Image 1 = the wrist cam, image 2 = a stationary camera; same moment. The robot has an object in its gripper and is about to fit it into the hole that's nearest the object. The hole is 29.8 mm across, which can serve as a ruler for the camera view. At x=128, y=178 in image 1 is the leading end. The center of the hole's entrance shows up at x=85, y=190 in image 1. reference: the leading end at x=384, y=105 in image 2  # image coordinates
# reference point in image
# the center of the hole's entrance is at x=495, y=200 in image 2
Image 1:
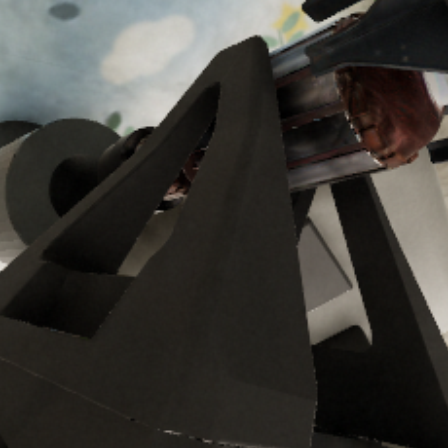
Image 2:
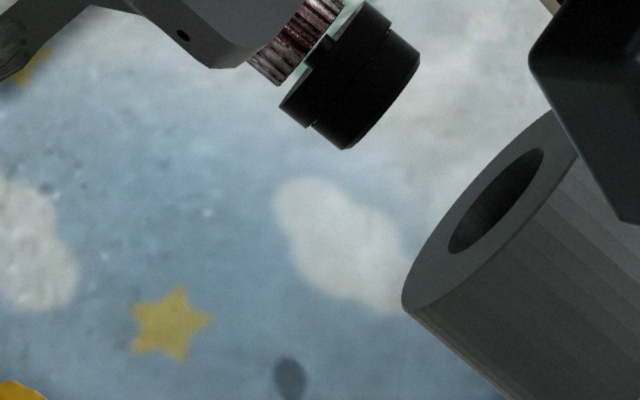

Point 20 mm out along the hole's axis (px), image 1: x=111, y=182

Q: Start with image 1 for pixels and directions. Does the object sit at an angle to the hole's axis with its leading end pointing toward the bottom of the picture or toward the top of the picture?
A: Down

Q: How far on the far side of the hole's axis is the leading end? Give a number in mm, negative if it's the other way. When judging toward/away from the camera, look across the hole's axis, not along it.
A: -0.4
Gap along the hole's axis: 31.6 mm
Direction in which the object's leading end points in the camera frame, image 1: [-0.73, 0.27, 0.63]

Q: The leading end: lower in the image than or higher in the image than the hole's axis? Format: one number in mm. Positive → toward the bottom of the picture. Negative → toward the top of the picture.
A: -0.1

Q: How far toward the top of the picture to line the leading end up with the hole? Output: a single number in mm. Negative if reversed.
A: -0.1
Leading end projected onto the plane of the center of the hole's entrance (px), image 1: x=84, y=190
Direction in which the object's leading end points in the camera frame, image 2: [0.77, 0.62, 0.10]
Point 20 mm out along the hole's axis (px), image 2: x=425, y=139
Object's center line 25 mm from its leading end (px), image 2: x=292, y=29

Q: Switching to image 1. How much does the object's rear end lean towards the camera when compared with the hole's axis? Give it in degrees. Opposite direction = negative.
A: -1

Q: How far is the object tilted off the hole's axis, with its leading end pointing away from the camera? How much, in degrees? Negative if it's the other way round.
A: -1
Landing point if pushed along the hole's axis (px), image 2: x=494, y=201
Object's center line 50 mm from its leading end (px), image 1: x=229, y=142
